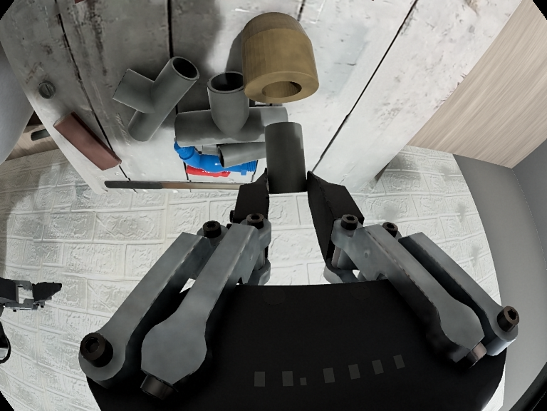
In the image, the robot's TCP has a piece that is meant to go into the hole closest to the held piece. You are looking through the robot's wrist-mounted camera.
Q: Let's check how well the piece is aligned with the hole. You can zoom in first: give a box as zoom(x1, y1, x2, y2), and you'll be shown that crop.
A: zoom(170, 50, 350, 230)
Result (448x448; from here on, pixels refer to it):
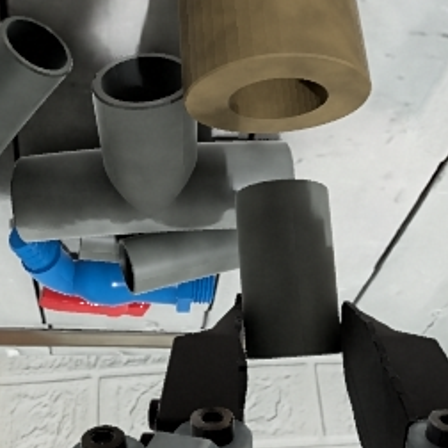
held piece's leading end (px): [281, 192]
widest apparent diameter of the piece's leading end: 94 px
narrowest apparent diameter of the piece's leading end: 25 px
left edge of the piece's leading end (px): [234, 196]
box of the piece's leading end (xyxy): [234, 178, 327, 204]
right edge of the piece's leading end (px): [328, 189]
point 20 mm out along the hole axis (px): [286, 176]
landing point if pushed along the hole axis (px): [271, 99]
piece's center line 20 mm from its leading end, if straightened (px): [289, 277]
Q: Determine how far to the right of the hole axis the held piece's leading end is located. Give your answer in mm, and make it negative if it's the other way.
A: -1.6
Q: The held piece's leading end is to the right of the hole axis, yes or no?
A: no
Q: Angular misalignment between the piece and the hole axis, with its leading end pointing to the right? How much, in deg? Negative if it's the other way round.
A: +1
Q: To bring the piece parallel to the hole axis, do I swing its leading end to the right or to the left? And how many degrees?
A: 1° left
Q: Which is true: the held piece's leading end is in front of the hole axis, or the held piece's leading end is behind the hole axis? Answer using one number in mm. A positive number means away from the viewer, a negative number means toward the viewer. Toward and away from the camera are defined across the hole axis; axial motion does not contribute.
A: -0.8
